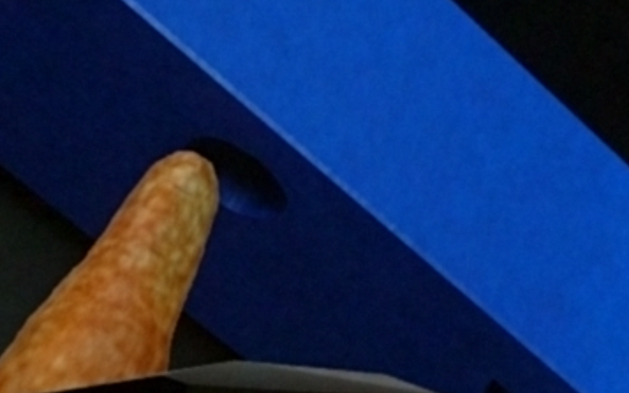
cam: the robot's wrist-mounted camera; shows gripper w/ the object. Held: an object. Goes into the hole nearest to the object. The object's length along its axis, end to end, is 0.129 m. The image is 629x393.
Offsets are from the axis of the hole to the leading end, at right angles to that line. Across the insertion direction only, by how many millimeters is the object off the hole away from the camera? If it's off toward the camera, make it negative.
-6.6 mm
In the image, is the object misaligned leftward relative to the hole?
Yes
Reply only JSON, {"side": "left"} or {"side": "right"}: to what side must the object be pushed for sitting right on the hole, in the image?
{"side": "right"}
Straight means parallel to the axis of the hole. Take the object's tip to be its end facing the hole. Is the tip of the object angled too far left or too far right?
Too far left
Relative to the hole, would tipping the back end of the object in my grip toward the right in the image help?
No
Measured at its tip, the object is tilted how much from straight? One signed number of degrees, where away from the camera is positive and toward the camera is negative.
-6°
